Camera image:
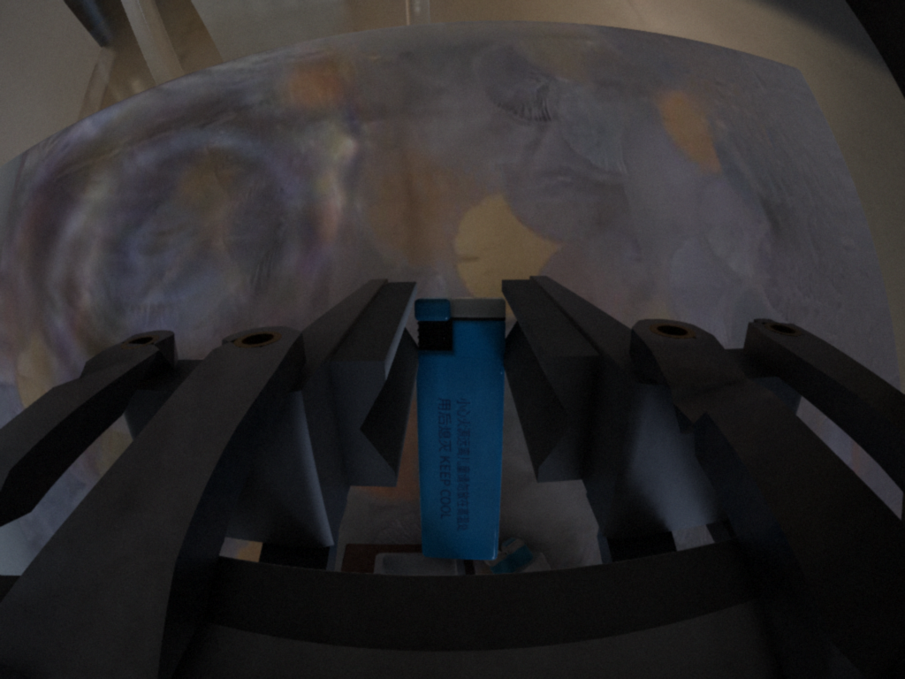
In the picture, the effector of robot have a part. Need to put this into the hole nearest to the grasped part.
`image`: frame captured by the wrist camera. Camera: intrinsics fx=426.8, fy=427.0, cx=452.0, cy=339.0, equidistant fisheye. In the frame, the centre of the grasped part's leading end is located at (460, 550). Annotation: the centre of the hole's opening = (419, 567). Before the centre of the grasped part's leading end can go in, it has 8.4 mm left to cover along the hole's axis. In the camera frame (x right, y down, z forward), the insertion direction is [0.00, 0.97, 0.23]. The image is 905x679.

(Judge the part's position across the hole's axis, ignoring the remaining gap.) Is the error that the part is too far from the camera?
No

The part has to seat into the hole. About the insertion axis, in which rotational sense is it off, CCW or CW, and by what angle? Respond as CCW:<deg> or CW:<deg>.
CW:9

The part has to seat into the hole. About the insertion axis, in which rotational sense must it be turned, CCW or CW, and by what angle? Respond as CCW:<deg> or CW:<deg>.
CCW:9

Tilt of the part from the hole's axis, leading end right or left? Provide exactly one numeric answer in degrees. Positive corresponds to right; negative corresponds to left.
0

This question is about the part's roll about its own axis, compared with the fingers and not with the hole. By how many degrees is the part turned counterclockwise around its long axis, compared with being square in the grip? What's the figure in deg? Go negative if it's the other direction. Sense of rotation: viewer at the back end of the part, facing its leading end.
-5

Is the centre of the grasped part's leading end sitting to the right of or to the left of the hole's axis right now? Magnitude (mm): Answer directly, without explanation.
13.4 mm right

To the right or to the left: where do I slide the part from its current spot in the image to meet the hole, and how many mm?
To the left, 13.4 mm

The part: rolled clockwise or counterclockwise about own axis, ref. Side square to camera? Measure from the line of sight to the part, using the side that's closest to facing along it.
Clockwise

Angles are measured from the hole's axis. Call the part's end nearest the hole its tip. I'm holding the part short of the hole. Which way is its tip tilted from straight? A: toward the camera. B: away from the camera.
A

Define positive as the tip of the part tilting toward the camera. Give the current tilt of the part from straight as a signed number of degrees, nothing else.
4

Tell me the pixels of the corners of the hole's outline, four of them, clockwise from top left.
(383, 555), (455, 554), (458, 578), (380, 579)

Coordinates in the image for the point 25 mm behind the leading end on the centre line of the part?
(460, 483)

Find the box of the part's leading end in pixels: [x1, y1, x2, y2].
[421, 539, 497, 562]

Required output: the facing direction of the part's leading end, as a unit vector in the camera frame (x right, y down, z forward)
[0.00, 0.99, 0.15]

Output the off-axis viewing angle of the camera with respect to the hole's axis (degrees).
46

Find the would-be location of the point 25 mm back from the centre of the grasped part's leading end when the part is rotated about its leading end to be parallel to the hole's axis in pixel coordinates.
(461, 487)

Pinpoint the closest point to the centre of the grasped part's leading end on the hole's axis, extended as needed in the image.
(418, 548)

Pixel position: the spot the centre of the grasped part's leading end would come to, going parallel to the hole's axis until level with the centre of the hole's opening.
(460, 569)
